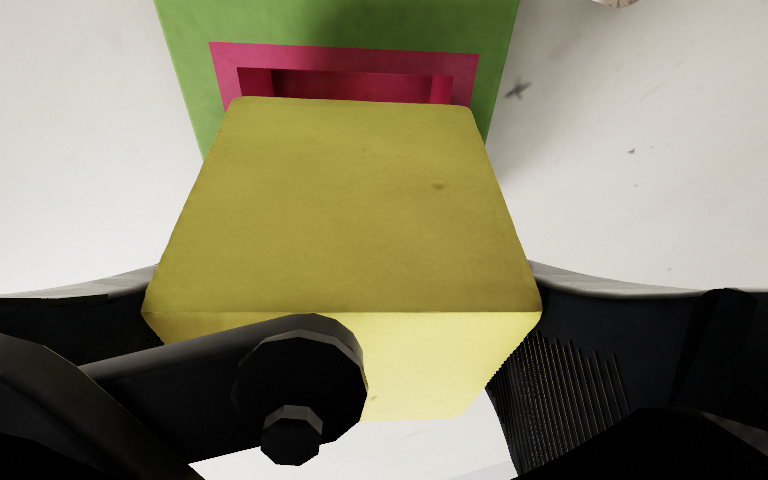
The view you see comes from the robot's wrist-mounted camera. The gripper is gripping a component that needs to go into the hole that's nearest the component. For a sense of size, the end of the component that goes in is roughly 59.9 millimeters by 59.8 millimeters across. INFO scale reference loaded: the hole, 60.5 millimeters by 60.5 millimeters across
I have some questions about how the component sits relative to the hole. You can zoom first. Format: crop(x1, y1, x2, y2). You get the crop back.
crop(210, 10, 610, 410)
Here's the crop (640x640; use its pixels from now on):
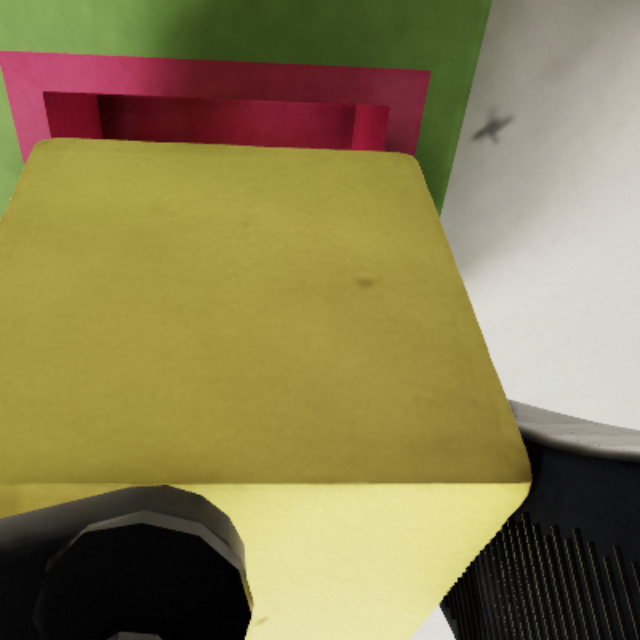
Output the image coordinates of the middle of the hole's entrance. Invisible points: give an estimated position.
[221, 253]
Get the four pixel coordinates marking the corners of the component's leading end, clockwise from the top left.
[34, 135], [415, 151], [354, 384], [98, 382]
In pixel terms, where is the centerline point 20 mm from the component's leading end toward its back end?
[228, 364]
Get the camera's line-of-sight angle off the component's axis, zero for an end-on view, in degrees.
41°
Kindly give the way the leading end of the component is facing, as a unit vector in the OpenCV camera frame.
[-0.05, -0.76, 0.65]
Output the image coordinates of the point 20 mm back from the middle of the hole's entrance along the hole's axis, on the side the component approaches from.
[215, 308]
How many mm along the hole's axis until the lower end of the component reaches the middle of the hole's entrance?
10.0 mm
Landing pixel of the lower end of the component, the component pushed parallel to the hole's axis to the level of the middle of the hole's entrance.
[231, 261]
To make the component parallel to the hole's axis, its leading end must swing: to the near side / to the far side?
Far side
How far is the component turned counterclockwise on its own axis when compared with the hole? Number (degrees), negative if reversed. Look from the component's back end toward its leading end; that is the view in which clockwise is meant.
-1
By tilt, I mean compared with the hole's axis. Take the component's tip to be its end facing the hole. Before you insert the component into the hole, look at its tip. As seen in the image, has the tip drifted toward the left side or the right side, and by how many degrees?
The left side, 2 degrees
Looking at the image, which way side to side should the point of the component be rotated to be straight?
Right
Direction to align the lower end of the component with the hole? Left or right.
Left
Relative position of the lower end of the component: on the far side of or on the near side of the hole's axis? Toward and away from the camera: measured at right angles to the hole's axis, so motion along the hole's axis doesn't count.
Far side
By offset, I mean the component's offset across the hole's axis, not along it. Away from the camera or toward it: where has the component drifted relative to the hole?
Away from it
